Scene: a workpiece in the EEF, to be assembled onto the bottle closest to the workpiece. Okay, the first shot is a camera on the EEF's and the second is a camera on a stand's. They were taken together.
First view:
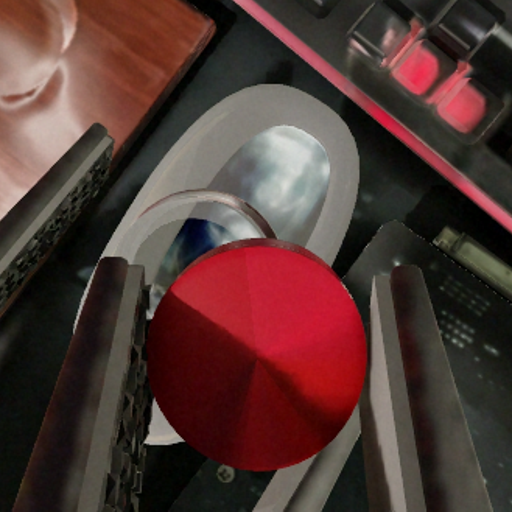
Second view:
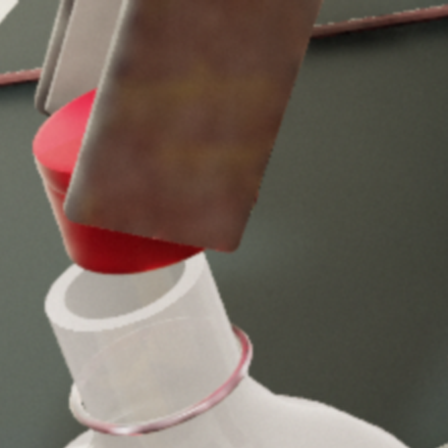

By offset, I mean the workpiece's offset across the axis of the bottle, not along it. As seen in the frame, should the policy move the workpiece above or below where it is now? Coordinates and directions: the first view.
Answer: Above
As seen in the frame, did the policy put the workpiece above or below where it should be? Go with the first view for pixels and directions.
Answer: Below
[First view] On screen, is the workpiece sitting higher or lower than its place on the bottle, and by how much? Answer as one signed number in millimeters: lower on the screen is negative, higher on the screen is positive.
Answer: -8.6 mm
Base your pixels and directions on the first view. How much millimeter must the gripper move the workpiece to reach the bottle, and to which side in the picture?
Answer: 10.2 mm to the left
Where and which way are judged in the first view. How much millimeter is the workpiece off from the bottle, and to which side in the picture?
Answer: 10.2 mm to the right
